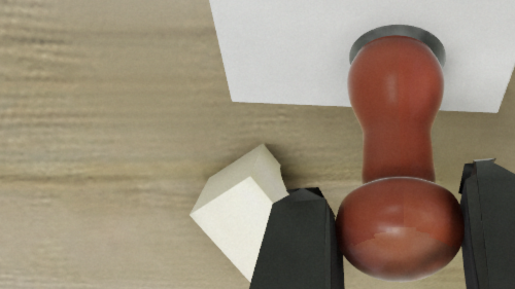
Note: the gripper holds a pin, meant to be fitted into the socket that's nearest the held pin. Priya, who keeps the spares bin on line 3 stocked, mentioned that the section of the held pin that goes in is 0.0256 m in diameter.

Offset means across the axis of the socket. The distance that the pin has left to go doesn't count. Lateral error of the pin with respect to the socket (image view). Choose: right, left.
Left
